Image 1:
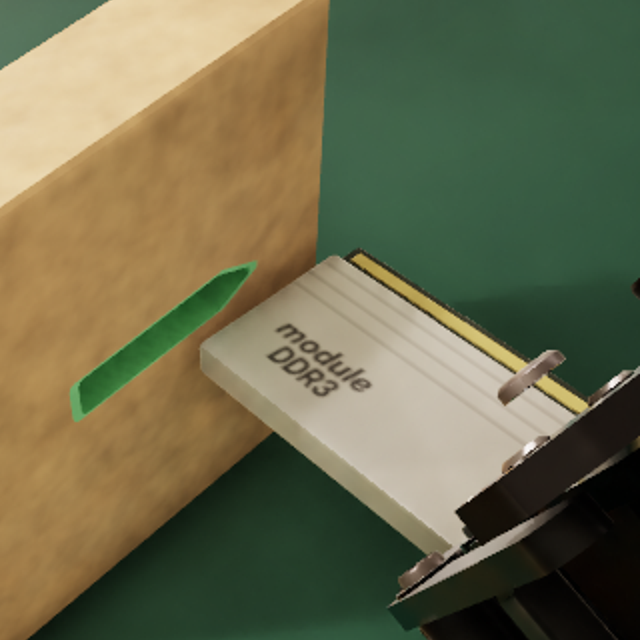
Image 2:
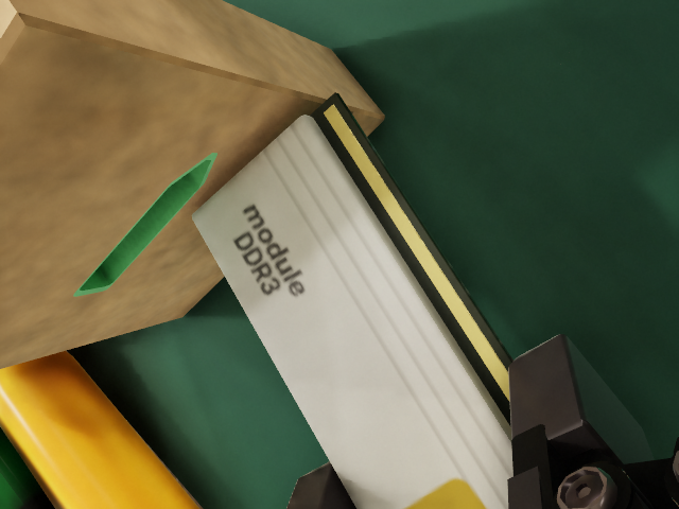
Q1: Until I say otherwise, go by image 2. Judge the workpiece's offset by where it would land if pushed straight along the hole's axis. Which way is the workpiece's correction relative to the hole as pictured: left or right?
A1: Left
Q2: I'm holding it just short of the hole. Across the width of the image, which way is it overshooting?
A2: To the right.
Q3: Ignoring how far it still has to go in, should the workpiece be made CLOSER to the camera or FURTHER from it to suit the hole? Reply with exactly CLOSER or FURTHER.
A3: FURTHER
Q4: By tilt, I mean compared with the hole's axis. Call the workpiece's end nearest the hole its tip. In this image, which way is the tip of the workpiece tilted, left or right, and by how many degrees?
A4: Right, 5 degrees
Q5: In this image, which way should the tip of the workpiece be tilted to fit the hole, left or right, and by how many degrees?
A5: Left, 5 degrees
